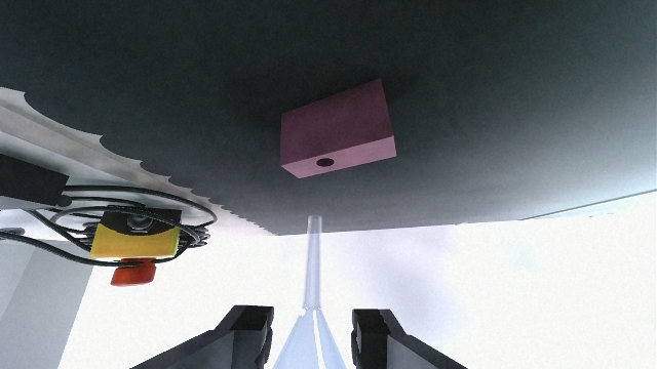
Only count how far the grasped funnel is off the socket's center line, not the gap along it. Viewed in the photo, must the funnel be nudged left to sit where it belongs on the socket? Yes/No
No

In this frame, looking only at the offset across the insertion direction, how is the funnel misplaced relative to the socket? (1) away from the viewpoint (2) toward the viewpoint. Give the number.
2

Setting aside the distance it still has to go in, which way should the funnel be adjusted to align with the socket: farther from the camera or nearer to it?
Farther

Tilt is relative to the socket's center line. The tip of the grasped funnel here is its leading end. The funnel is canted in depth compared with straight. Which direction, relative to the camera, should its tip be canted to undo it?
Toward the camera

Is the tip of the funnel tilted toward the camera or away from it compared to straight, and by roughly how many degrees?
Away from the camera, 10°

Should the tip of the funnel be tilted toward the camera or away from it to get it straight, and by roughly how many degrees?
Toward the camera, 10°

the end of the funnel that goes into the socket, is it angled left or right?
right
